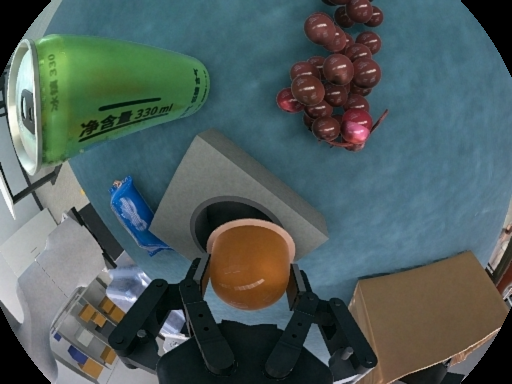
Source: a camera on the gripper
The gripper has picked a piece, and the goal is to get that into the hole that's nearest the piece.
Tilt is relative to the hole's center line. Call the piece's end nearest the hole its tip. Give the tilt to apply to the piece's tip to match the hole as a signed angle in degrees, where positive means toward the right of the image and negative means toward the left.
+8.6°

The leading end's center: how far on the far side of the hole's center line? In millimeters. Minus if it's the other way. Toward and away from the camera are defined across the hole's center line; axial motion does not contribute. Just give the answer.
1

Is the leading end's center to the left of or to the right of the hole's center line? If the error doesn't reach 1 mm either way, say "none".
right

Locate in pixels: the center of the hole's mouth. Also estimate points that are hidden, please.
[236, 239]

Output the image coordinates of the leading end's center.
[250, 253]

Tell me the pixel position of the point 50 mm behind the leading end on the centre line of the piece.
[248, 301]

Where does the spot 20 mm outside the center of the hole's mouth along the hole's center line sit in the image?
[230, 254]

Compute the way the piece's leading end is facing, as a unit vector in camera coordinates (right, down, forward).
[0.02, -0.49, 0.87]

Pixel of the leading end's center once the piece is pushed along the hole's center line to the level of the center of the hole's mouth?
[252, 245]

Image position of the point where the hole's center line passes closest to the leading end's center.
[233, 247]
